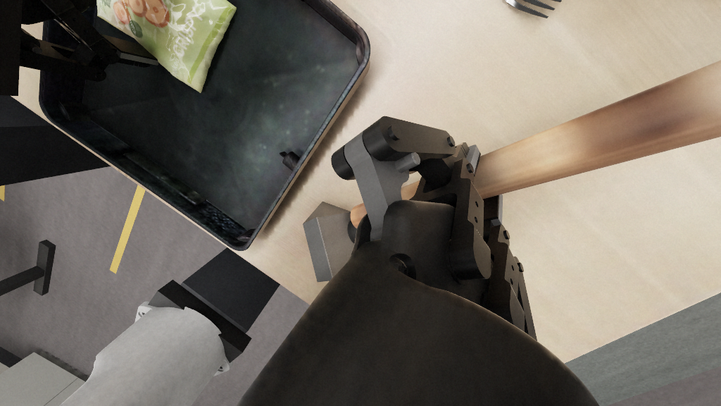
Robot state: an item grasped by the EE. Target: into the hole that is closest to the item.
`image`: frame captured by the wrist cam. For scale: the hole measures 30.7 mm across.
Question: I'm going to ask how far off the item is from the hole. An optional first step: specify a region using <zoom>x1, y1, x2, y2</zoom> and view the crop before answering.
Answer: <zoom>310, 160, 410, 260</zoom>
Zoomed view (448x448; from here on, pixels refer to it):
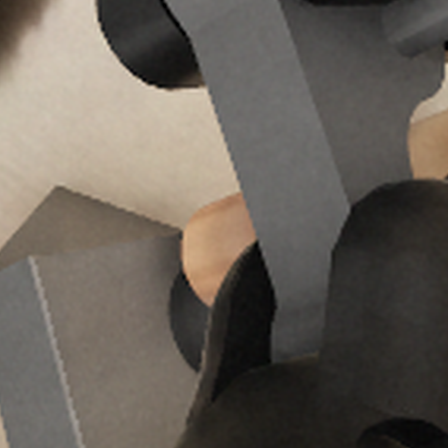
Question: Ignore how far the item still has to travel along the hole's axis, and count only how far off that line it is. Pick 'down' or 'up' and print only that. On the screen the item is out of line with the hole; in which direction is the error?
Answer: up
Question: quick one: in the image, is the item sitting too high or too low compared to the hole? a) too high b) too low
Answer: a
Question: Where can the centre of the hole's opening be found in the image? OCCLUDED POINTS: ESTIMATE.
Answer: (218, 320)
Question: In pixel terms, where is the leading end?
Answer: (222, 260)
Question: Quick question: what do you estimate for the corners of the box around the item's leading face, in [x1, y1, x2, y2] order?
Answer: [178, 206, 263, 315]
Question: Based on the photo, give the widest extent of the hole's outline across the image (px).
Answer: 131 px
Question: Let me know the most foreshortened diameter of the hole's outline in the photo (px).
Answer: 93 px
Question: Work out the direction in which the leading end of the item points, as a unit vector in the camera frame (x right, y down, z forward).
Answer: [-0.64, 0.26, 0.72]
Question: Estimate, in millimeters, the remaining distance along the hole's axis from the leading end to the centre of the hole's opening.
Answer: 6 mm
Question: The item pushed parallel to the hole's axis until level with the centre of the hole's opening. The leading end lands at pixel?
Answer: (206, 266)
